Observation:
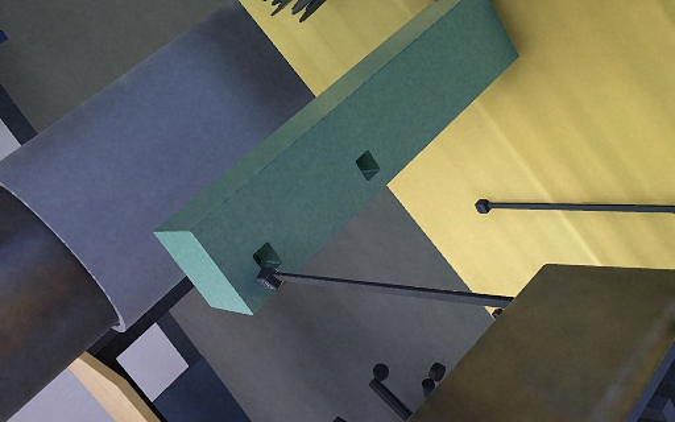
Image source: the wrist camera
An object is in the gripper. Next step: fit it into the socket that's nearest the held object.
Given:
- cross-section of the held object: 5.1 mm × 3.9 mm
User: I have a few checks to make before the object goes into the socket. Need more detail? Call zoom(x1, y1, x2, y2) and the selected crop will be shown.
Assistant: zoom(180, 200, 320, 340)
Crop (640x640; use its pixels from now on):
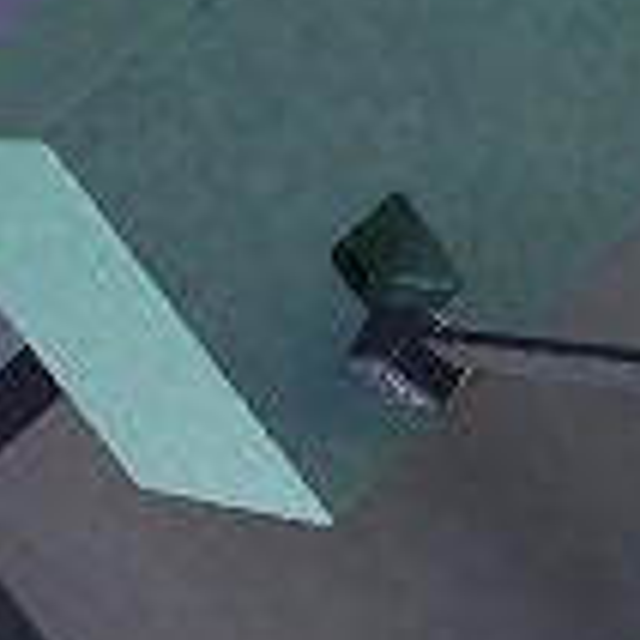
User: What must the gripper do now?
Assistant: Turn the object 16° clockwise, as seen from its back end. Move the object 4.7 mm toward the top of the picture. Then guide it straight in.
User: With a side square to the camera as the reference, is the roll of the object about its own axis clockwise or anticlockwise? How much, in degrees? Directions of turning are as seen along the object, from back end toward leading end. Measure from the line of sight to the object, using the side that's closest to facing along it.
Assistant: Clockwise, 27°
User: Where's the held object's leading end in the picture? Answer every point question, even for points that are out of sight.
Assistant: (388, 352)
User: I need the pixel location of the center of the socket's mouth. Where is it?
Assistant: (397, 269)
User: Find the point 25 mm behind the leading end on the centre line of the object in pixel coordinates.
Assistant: (631, 381)
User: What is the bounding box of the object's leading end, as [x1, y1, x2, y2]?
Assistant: [336, 297, 438, 406]
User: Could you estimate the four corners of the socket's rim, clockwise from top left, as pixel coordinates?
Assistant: (325, 254), (399, 186), (468, 283), (396, 351)
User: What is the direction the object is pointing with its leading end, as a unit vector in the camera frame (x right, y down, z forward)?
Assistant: [-0.56, 0.02, 0.83]
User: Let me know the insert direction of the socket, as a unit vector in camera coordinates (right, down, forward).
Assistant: [-0.55, 0.03, 0.83]
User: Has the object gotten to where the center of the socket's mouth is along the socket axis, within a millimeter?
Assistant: Yes
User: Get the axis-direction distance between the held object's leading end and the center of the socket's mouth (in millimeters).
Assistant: 0.5 mm
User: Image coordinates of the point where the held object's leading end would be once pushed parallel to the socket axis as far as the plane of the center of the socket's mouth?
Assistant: (384, 351)
